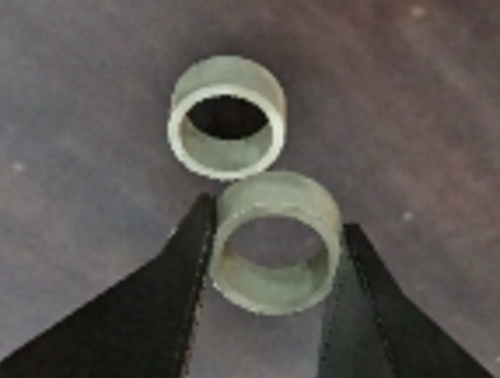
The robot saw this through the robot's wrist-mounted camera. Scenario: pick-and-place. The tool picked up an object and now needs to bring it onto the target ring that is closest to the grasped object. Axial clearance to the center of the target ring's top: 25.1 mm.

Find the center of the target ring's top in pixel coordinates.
(226, 134)
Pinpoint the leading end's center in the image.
(276, 225)
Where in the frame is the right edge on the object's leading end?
(341, 229)
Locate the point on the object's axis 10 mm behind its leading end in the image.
(275, 261)
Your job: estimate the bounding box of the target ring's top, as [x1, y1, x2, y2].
[168, 85, 284, 180]
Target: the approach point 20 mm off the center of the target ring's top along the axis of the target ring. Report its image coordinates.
(220, 203)
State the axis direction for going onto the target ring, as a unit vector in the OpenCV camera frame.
[0.04, -0.68, 0.73]
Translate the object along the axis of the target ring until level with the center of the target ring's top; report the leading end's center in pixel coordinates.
(277, 136)
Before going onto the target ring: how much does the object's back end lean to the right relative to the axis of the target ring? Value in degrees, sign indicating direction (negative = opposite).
-1
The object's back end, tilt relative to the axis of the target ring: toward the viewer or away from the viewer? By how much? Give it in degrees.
7° toward
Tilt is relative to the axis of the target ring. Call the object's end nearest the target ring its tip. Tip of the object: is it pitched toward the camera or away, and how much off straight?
Away, 7°
